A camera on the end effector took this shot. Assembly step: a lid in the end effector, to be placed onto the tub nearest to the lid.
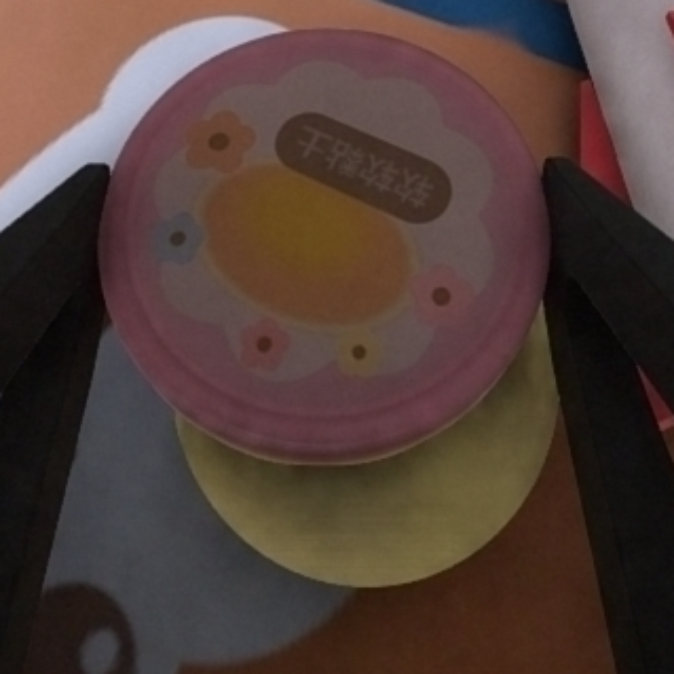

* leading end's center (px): [326, 227]
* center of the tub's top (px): [364, 343]
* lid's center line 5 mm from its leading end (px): [326, 209]
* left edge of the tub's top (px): [171, 343]
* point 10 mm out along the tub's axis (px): [366, 315]
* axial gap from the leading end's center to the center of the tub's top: 9.8 mm
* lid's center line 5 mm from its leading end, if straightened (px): [325, 209]
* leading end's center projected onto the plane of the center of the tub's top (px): [327, 258]
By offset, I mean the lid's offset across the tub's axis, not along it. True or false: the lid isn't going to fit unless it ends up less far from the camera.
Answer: True
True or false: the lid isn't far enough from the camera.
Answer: False
